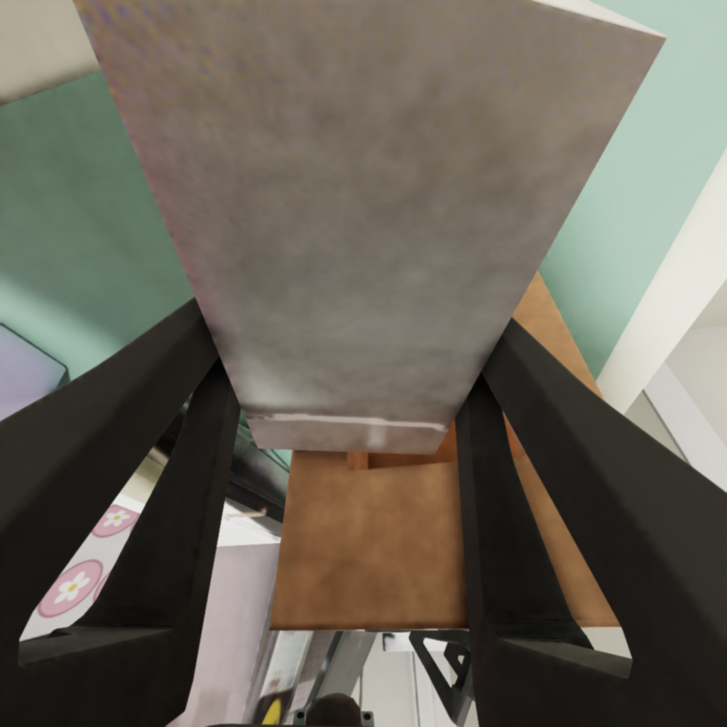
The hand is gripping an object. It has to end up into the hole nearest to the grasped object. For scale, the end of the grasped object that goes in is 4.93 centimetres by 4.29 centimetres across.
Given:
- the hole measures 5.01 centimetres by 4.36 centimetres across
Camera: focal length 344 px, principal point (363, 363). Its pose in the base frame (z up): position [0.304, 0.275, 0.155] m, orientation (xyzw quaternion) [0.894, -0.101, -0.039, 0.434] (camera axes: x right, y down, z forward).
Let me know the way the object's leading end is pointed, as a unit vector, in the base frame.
[-0.25, -0.97, -0.03]

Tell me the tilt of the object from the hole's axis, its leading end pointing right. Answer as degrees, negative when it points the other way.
-14

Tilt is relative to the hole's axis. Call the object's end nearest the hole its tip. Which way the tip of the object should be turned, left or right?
It should be turned to the right.

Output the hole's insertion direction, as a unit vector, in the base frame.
[0.00, -1.00, 0.00]

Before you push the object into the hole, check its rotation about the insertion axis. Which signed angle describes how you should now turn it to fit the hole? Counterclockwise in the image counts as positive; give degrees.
+2°

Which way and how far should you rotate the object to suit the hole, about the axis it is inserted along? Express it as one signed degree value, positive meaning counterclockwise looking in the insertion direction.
+2°

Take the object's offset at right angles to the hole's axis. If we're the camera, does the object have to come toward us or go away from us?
toward us

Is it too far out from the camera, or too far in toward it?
Too far out from the camera, 6.4 mm.

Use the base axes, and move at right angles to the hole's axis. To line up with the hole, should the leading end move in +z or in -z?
+z

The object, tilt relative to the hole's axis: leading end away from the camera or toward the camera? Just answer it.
Away

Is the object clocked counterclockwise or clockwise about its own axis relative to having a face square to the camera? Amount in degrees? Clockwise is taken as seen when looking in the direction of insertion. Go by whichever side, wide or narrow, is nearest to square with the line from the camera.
Clockwise, 2°

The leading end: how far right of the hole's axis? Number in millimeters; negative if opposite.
-21.9

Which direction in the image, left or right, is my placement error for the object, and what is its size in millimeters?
Left, 21.9 mm

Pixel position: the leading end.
(350, 386)

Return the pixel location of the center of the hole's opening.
(425, 396)

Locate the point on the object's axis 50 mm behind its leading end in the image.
(351, 248)

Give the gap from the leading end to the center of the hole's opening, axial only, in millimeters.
7.3 mm

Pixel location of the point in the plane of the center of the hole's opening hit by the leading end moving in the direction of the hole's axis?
(355, 399)

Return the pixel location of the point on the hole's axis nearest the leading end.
(423, 383)
